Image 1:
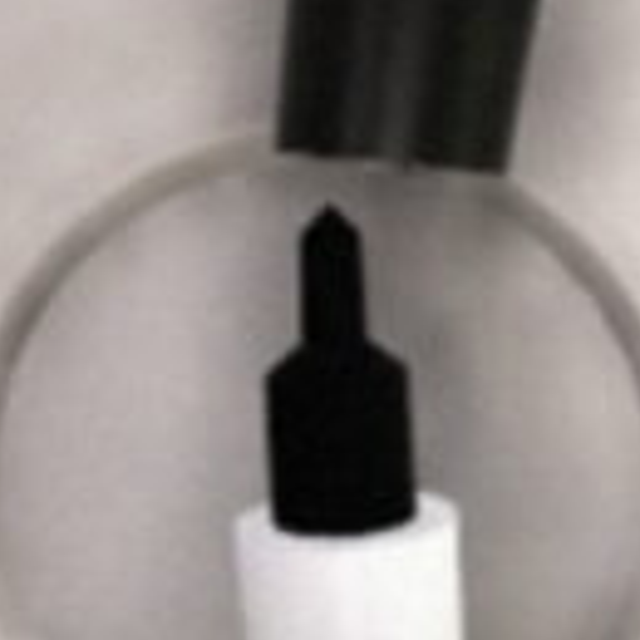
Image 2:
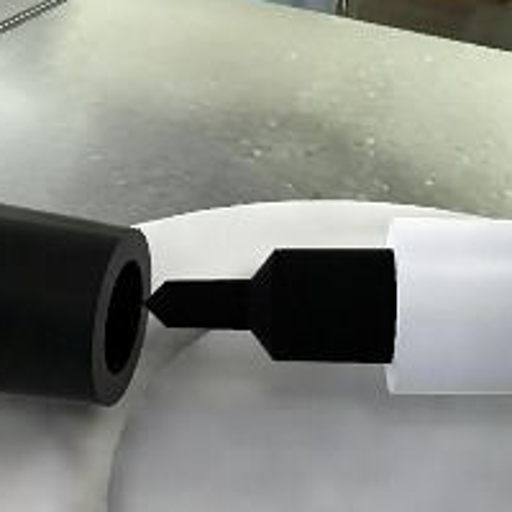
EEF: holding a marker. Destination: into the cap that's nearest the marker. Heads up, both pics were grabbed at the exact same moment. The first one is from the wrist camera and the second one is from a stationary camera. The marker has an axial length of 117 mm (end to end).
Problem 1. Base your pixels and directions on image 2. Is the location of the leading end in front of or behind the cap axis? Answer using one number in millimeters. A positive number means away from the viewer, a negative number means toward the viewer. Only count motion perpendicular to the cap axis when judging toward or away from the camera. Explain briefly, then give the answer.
Image 2: leading end at (142, 303), cap at (124, 317)
Image 1: leading end at (328, 202), cap at (390, 163)
Let g be the gap along the axis, d the offset away from image 2's camera, and s the offset downward in image 2
s ≈ -1.4 mm
In image 2 it looks 1.2 mm out along the axis: 0.96 g + 0.27 d = 1.2
In image 1 it looks -3.6 mm across the axis (right is positive): 0.76 d - 0.65 s = -3.6
Solving: g = 2.9 mm, d = -5.9 mm
=> -5.9
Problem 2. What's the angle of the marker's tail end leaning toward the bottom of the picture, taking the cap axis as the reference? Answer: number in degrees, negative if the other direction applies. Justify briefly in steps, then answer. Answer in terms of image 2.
Leading end at (142, 303)
20 mm back along its center line: (379, 305)
If it were straight, that would be at (377, 338)
The difference has a component of 33.1 px toward the top of the picture
At about 11.71 px/mm, that's 33.1 / 11.71 = 2.8 mm
Its tail end leans asin(2.8 / 20) = 8° that way, so its leading end points toward the bottom of the picture
=> -8
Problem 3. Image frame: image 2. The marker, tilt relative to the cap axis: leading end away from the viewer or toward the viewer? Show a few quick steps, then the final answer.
If it were straight, the marker would be seen about 75° from end-on
It's seen about 79° from end-on
Its tail end leans 79 - 75 = 4° away from the viewer, so its leading end points toward the viewer
=> toward
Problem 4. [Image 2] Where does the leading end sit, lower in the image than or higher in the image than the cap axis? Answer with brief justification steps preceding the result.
Leading end at (142, 303), cap at (124, 317)
Gap along the axis ≈ 3.0 mm
Pushed straight in, it lands at (106, 298)
Its miss has a component of 16.1 px toward the top of the picture
Scale that way ≈ 11.46 px/mm
Offset = 16.1 / 11.46 = 1.4 mm
=> higher
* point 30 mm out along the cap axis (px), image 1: (350, 567)
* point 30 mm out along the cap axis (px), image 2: (450, 365)
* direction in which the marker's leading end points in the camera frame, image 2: [-1.00, -0.01, -0.10]
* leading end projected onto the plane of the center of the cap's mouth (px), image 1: (334, 157)
